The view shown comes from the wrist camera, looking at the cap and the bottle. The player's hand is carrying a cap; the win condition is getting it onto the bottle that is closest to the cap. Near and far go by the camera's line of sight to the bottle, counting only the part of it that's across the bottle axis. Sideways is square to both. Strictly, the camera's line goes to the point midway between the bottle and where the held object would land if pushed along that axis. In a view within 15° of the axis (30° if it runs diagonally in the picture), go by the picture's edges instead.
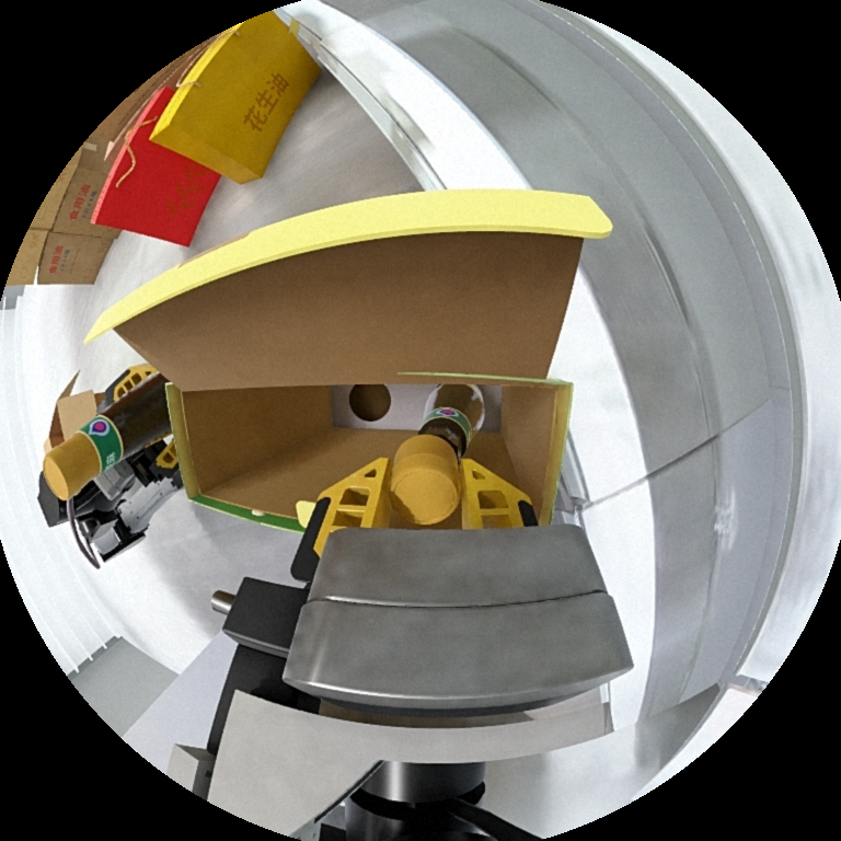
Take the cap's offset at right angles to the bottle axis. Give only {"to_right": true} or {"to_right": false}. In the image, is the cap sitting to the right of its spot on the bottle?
{"to_right": false}
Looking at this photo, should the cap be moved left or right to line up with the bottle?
It should be moved right.
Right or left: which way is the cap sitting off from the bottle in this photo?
left
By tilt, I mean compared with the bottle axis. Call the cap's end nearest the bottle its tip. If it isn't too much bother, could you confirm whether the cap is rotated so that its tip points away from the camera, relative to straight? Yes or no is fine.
No
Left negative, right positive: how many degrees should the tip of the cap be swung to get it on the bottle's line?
10°
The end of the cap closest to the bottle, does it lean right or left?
It leans left.
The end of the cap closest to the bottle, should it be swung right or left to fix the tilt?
It should be swung right.
